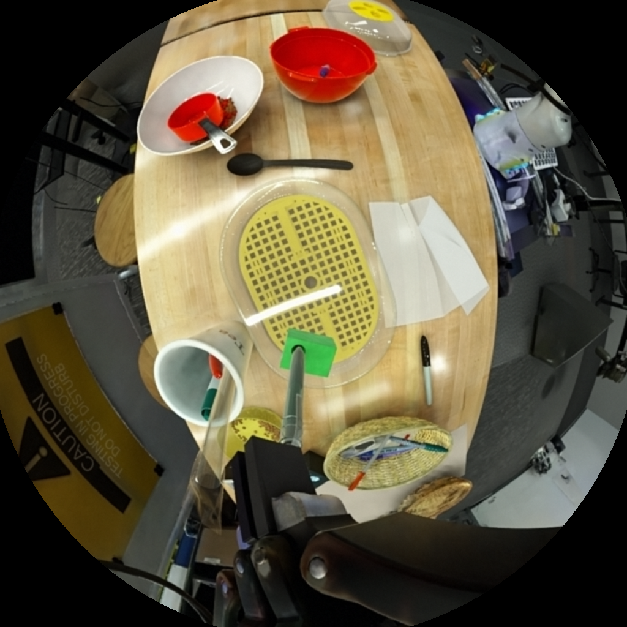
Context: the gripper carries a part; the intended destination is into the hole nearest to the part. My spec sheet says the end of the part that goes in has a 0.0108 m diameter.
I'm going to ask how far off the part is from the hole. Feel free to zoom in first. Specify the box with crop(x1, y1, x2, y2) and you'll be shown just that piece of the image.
crop(260, 300, 360, 400)
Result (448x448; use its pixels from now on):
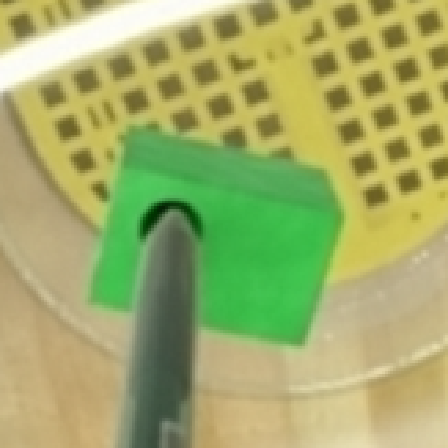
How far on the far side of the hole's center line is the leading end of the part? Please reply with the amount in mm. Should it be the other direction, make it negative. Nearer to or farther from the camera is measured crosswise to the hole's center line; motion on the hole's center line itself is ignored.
-4.5
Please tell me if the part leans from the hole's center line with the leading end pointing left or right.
right
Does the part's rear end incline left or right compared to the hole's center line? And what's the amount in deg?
2° left
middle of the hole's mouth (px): (171, 229)
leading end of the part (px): (175, 214)
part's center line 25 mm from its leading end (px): (170, 264)
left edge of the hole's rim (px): (139, 229)
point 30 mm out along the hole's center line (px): (170, 292)
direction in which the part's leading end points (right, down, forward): [-0.03, -0.22, 0.97]
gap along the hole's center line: 2.4 mm
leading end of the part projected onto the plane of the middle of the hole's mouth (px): (175, 210)
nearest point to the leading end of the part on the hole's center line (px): (171, 234)
